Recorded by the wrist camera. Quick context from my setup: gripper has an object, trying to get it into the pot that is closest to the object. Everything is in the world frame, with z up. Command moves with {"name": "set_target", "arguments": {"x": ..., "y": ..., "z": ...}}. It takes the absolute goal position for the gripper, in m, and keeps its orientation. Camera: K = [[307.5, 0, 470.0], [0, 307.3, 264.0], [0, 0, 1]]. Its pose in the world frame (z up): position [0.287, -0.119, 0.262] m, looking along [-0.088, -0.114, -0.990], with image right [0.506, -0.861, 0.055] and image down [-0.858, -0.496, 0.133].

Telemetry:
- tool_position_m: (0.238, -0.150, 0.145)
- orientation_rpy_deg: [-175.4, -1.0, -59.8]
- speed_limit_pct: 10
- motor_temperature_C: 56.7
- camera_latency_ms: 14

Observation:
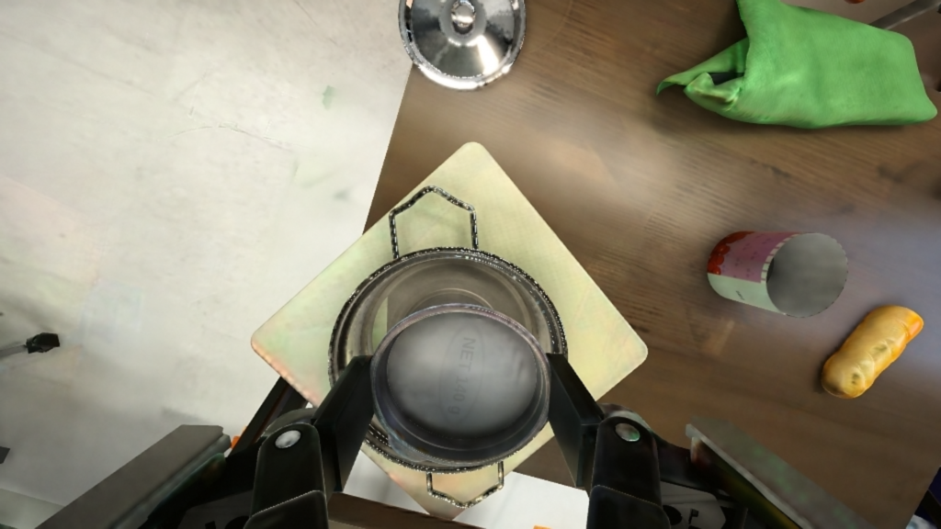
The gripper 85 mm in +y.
{"name": "set_target", "arguments": {"x": 0.238, "y": -0.065, "z": 0.145}}
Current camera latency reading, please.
14 ms
